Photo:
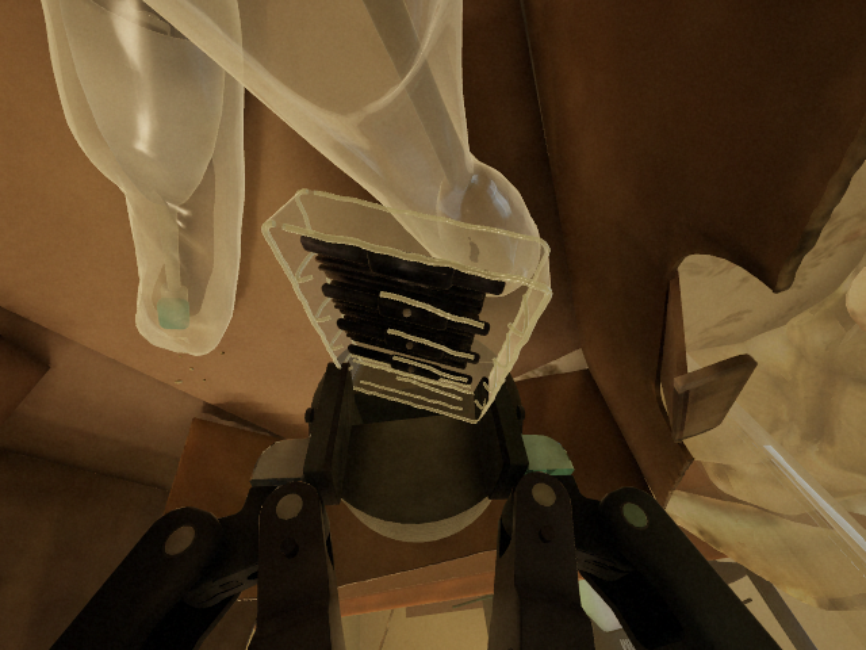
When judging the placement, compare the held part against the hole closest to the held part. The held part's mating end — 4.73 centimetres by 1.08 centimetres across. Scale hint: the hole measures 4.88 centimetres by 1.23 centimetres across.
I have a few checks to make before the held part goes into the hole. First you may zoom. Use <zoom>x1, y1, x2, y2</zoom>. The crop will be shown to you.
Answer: <zoom>220, 110, 590, 480</zoom>
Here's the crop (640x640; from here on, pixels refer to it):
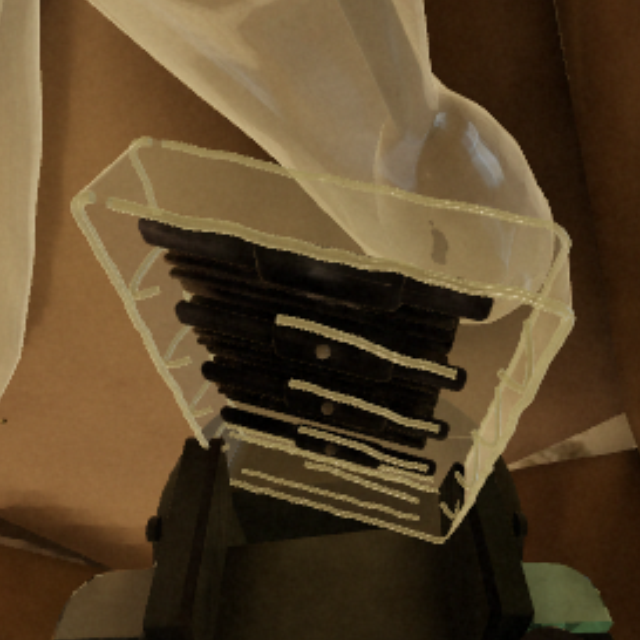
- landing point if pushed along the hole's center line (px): x=340, y=507
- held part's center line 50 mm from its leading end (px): x=332, y=361
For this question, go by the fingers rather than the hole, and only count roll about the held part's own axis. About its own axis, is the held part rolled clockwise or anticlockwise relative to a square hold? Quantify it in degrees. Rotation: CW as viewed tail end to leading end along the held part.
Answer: clockwise, 18°
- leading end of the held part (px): x=339, y=490
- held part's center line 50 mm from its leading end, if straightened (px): x=327, y=312
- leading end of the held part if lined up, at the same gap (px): x=338, y=489
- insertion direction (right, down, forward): [0.00, 0.64, 0.77]
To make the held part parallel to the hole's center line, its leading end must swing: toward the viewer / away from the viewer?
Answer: toward
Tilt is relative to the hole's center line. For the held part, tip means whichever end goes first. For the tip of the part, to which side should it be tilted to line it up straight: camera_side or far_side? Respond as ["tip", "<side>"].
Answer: ["tip", "camera_side"]
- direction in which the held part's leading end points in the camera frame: [-0.03, 0.51, 0.86]
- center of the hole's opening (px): x=339, y=506
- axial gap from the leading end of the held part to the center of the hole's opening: 7.4 mm
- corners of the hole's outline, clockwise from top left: x=225, y=492, x=444, y=470, x=456, y=521, x=222, y=546
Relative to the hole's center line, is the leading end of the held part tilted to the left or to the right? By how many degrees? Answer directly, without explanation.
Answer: 0°
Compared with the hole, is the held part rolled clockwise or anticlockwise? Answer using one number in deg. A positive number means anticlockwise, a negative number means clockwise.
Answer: -22
